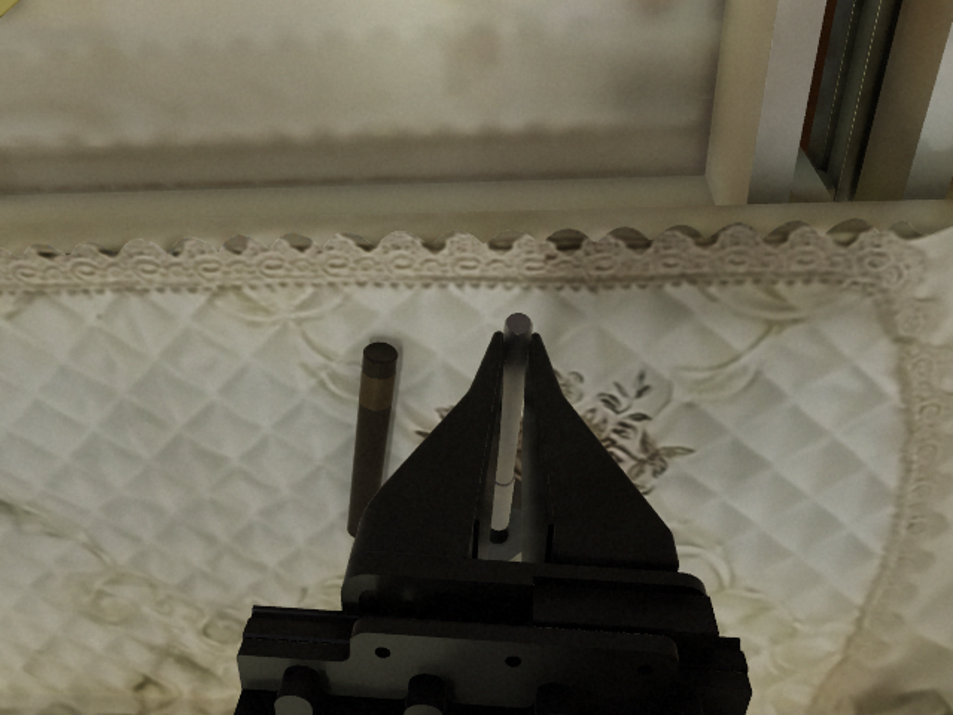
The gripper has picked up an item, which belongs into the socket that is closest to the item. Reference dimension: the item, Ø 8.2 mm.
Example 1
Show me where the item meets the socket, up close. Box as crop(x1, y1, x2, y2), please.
crop(440, 430, 590, 580)
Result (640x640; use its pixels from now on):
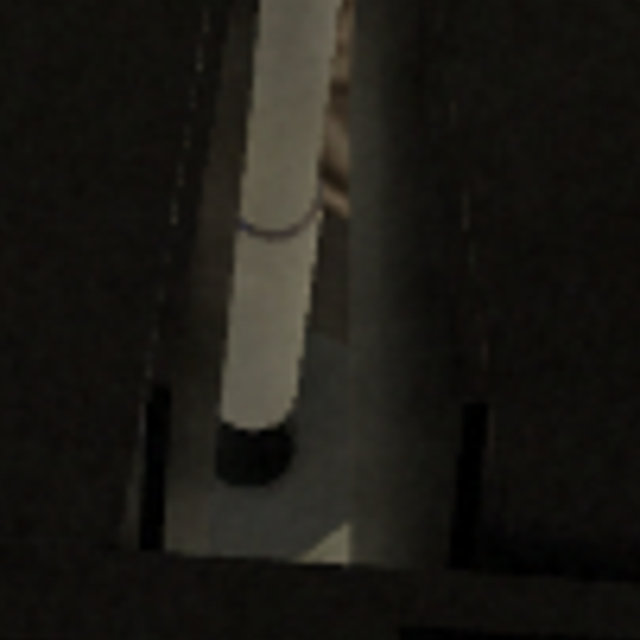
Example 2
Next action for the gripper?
Tilt the item's tail end 6.1° down in the image, pivoting on its leading end. Then push it straight in.
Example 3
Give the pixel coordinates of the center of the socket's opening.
(247, 436)
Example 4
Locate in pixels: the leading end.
(252, 386)
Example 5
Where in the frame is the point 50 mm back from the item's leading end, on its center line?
(272, 190)
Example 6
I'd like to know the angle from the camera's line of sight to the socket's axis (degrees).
11.1°
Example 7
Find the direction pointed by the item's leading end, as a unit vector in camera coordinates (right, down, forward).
[-0.01, 0.49, 0.87]
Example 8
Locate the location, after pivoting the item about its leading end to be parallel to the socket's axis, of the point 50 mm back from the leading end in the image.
(260, 254)
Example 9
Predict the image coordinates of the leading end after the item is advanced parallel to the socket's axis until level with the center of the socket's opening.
(249, 432)
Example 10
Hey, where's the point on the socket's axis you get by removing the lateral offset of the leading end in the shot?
(249, 390)
